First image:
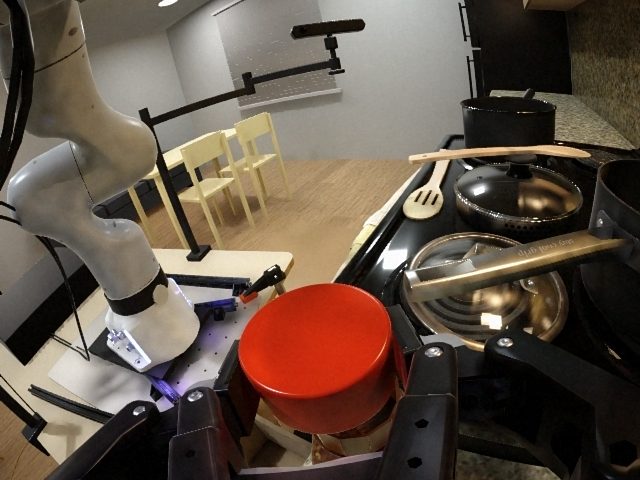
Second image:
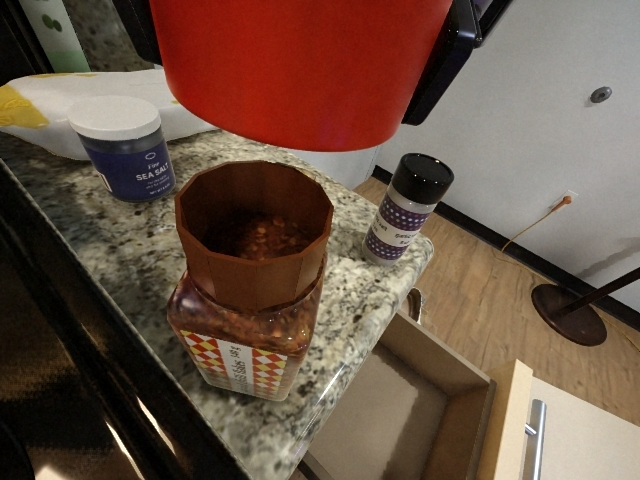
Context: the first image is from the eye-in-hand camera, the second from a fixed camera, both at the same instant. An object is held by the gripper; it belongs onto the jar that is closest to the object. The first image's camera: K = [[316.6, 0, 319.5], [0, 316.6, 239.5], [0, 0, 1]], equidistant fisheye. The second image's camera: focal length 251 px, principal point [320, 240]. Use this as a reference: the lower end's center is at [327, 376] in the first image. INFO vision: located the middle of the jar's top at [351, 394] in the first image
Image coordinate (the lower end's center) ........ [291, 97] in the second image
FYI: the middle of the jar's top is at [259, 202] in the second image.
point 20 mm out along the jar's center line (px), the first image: [344, 372]
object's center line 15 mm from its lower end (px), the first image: [319, 354]
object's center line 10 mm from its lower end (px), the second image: [296, 49]
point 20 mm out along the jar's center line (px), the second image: [259, 143]
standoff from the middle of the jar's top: 30.1 mm
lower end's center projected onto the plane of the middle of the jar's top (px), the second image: [282, 192]
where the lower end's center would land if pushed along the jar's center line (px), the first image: [339, 409]
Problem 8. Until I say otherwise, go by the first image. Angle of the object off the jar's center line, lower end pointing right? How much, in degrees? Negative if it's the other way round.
1
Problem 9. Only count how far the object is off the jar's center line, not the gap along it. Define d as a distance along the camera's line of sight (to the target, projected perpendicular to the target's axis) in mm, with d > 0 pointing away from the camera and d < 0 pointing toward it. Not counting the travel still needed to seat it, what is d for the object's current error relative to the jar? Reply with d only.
-6.3
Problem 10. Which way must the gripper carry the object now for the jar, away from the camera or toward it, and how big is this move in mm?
Away from the camera, 6.3 mm.
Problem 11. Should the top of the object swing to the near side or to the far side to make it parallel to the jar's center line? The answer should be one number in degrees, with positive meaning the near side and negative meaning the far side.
0
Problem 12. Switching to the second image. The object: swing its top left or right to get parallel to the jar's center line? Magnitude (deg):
1° left
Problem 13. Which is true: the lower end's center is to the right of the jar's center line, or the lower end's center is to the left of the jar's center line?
right
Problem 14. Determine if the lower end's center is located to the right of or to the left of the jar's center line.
right
